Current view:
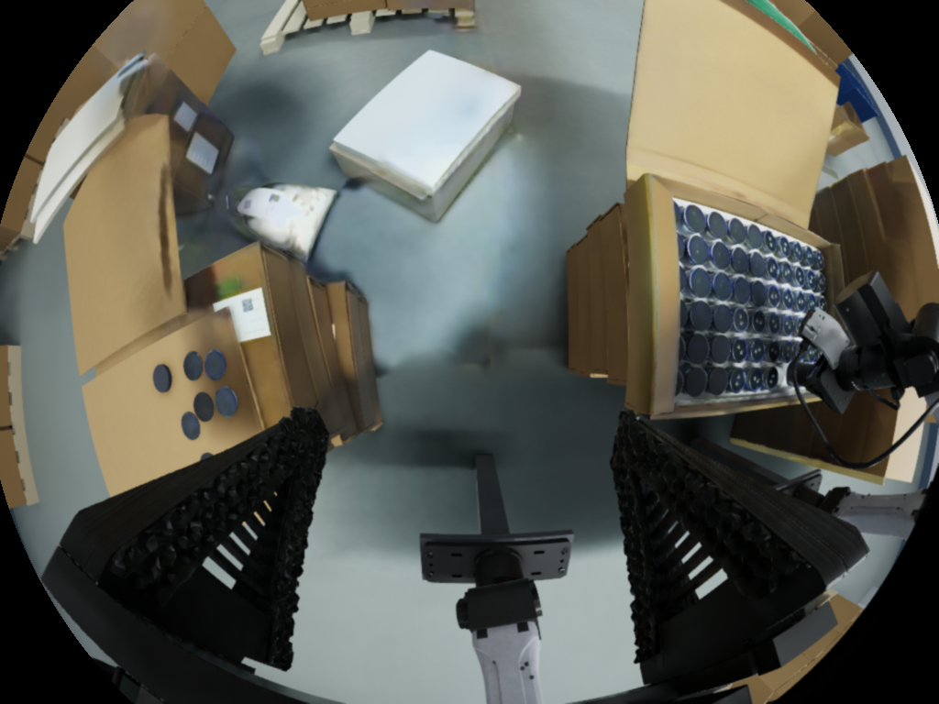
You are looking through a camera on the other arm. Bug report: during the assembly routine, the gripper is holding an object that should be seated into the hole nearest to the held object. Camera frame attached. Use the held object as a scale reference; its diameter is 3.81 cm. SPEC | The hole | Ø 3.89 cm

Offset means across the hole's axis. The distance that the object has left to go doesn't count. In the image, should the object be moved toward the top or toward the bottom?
Bottom

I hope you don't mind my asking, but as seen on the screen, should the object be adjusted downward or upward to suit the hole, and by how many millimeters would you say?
Downward, 11.5 mm

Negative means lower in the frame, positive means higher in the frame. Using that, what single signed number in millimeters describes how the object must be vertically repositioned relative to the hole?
-11.5 mm

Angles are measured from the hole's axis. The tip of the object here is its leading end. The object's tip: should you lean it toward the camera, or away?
toward
